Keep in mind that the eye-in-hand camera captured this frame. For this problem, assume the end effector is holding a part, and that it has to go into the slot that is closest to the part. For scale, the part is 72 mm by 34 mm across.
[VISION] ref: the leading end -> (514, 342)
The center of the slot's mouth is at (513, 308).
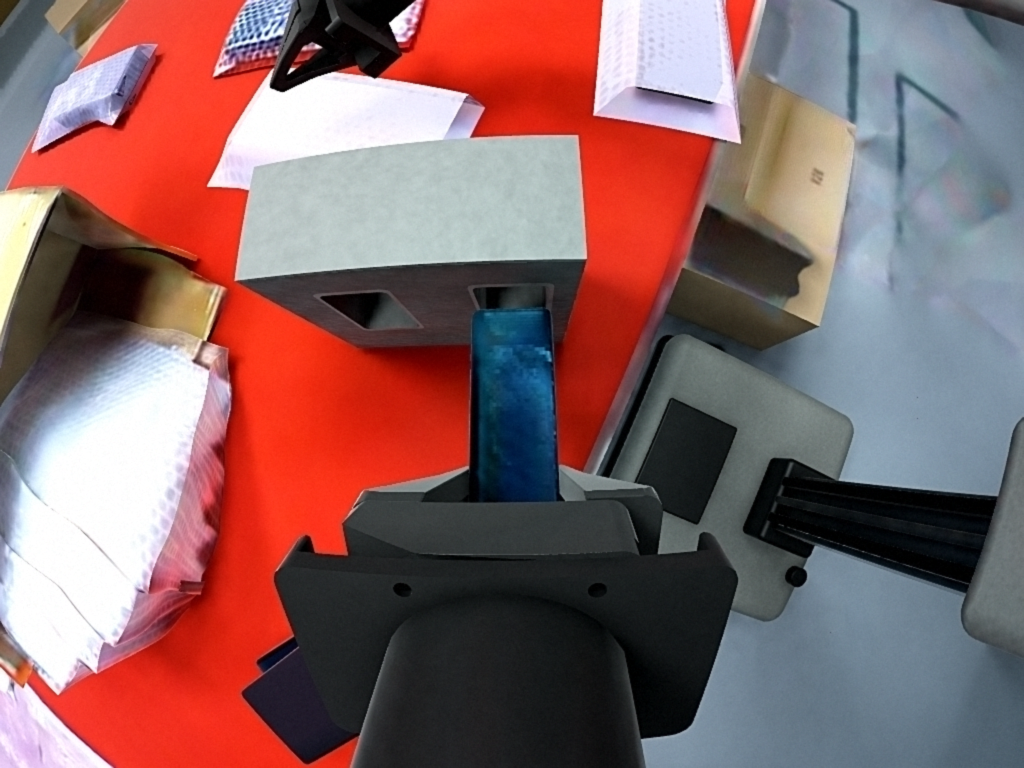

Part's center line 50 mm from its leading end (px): (516, 442)
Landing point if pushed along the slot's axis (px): (514, 301)
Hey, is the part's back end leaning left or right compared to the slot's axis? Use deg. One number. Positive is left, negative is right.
0
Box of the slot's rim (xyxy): [471, 285, 549, 325]
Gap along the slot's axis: 20.6 mm
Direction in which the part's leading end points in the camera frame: [-0.01, -0.93, 0.36]
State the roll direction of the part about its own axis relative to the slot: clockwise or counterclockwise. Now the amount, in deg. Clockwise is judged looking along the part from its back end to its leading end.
0°
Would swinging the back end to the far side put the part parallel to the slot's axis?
Yes
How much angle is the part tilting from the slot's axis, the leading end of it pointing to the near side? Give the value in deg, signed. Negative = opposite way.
-15
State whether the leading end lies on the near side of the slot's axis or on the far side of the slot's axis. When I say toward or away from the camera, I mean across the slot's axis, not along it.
Near side
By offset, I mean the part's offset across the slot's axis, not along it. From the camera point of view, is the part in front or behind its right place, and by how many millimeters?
In front, 12.6 mm
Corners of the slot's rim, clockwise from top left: (471, 287), (549, 285), (546, 323), (486, 325)
